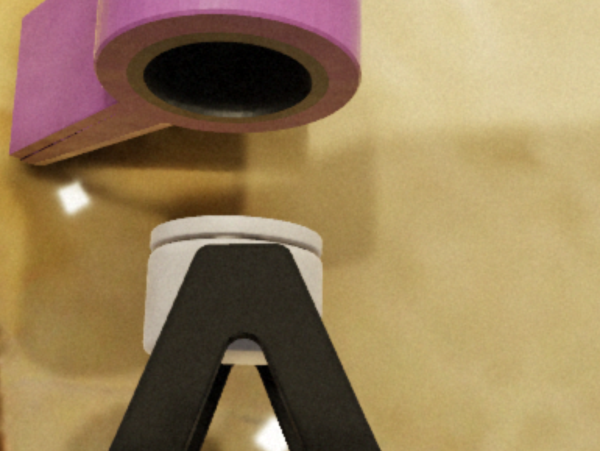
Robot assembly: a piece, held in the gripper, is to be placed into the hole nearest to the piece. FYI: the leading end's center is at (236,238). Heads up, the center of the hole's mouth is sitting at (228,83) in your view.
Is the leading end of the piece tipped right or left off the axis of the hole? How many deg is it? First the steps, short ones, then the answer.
Leading end at (236,238)
20 mm back along its center line: (232,349)
If it were straight, that would be at (232,349)
The difference has a component of 0.3 px left
At about 5.72 px/mm, that's 0.3 / 5.72 = 0.1 mm
Its tail end leans asin(0.1 / 20) = 0° that way
Final answer: 0 deg

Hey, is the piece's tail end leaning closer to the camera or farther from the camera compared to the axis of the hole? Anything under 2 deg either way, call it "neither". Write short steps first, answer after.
If it were straight, the piece would be seen about 76° from end-on
It's seen about 76° from end-on
Its tail end leans 76 - 76 = 0°
Final answer: neither

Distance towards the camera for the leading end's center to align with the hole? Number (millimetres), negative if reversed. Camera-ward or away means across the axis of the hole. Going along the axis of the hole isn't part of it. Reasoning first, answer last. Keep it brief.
Leading end at (236,238), hole at (228,83)
Gap along the axis ≈ 30.1 mm
Pushed straight in, it lands at (242,82)
Its miss has a component of 2.0 px closer to the camera
Scale that way ≈ 2.37 px/mm
Offset = 2.0 / 2.37 = 0.8 mm
Final answer: -0.8

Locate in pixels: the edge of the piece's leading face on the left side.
(151,234)

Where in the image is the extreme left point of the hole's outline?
(143,79)

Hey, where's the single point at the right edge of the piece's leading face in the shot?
(321,241)

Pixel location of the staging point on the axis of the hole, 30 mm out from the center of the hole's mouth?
(221,238)

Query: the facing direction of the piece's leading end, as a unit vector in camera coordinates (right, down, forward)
[0.03, -0.98, 0.19]

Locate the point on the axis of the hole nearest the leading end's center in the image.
(221,238)

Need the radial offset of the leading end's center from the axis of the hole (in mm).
2.8
